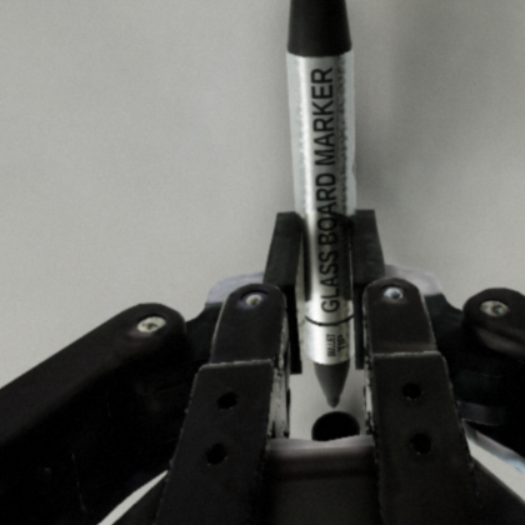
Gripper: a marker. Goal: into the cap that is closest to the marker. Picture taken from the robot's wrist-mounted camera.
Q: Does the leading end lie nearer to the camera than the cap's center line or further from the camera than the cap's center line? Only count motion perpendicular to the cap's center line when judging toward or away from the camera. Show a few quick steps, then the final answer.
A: Leading end at (333, 407), cap at (335, 431)
Gap along the axis ≈ 17.7 mm
Pushed straight in, it lands at (335, 454)
Its miss has a component of 22.9 px nearer to the camera
Scale that way ≈ 2.79 px/mm
Offset = 22.9 / 2.79 = 8.2 mm
Final answer: nearer

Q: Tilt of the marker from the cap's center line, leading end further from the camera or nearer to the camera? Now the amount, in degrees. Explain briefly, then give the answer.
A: If it were straight, the marker would be seen about 45° from end-on
It's seen about 42° from end-on
Its tail end leans 45 - 42 = 3° nearer to the camera, so its leading end points further from the camera
Final answer: 3° further

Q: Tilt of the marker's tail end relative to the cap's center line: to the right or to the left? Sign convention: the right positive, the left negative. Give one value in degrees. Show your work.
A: Leading end at (333, 407)
50 mm back along its center line: (327, 263)
If it were straight, that would be at (326, 258)
The difference has a component of 1.5 px to the right
At about 3.79 px/mm, that's 1.5 / 3.79 = 0.4 mm
Its tail end leans asin(0.4 / 50) = 0° that way
Final answer: 0

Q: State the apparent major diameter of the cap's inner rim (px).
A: 43

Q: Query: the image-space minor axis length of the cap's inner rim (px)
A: 36

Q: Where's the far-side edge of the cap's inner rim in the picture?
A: (335, 413)

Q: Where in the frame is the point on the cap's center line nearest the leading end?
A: (333, 385)

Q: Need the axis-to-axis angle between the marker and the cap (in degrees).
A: 3
